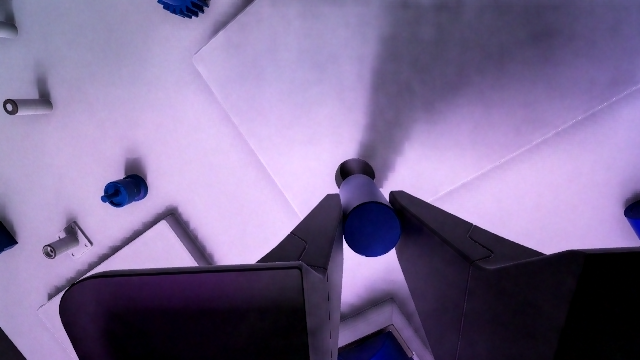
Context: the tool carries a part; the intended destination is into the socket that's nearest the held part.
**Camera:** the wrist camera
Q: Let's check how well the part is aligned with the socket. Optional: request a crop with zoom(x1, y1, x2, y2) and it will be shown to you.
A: zoom(290, 140, 420, 270)
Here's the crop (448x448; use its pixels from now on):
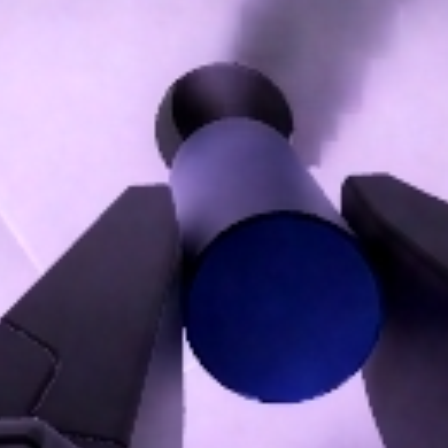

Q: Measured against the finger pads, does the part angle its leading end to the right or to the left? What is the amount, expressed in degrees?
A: right, 1.4 deg

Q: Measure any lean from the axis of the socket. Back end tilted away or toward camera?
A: toward

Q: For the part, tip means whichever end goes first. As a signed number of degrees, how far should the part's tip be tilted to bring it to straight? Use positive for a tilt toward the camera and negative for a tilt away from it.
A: +7.5°

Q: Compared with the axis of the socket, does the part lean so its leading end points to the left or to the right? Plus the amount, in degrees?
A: left, 7.5 deg

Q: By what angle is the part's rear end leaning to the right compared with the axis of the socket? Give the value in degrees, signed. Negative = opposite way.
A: 7.5

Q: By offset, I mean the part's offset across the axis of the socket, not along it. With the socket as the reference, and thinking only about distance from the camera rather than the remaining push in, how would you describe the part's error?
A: Further from the camera than the target

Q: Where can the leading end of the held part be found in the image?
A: (235, 182)

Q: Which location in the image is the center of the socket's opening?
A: (223, 131)

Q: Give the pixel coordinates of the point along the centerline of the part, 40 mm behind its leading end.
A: (271, 275)

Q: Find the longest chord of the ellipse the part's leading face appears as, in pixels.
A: 134 px

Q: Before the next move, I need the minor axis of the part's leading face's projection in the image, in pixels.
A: 129 px

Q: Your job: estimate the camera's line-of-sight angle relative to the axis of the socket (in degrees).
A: 14.7 deg

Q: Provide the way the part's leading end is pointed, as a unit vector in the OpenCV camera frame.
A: [0.03, -0.16, 0.99]

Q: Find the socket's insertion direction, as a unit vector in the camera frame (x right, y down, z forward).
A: [0.20, -0.24, 0.95]

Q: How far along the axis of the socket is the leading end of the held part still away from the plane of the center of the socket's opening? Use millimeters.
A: Can't tell exactly when looking along the axis: about 0 to 13 mm. A look from the side would settle it.

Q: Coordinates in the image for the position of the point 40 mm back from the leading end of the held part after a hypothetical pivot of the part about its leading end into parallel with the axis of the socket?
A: (193, 308)

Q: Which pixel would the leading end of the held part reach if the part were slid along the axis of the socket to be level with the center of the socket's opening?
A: (238, 174)
